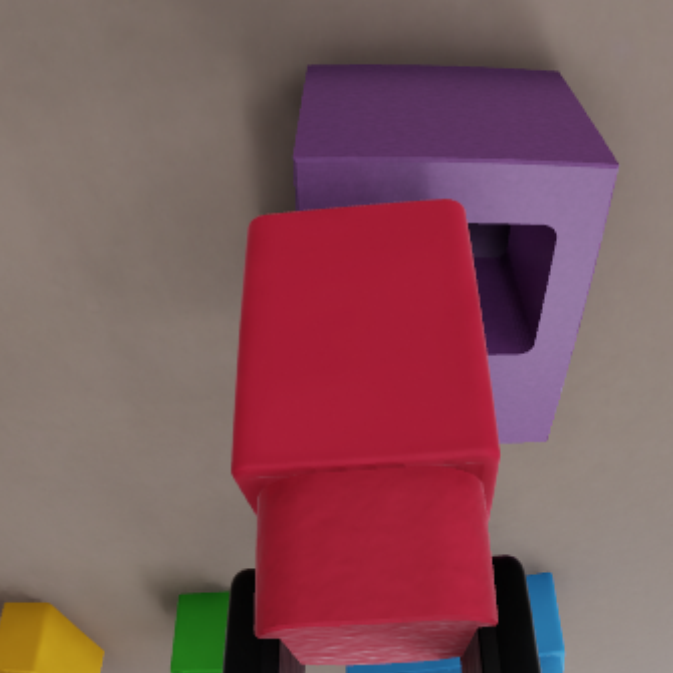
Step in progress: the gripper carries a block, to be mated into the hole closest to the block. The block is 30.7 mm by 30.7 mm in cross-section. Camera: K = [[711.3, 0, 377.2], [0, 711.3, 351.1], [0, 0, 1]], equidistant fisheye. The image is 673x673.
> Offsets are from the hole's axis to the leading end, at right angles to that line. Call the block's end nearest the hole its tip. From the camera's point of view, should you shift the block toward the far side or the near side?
The far side

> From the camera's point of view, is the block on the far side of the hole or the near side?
The near side

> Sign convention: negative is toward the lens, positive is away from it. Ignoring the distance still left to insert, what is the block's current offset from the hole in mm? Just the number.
-18

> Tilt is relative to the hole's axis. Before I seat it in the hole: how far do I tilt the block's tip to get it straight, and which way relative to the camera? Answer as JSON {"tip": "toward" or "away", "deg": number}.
{"tip": "away", "deg": 12}

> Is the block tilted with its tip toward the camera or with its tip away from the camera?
It's tilted 12° with its tip toward the camera.

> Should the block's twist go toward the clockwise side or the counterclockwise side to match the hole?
clockwise

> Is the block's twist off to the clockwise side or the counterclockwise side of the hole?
counterclockwise

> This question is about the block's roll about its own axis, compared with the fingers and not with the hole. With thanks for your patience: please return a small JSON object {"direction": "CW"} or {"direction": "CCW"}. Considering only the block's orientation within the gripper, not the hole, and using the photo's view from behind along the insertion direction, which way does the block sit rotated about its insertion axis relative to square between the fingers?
{"direction": "CCW"}

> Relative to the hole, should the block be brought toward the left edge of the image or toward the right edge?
It should be brought toward the right edge.
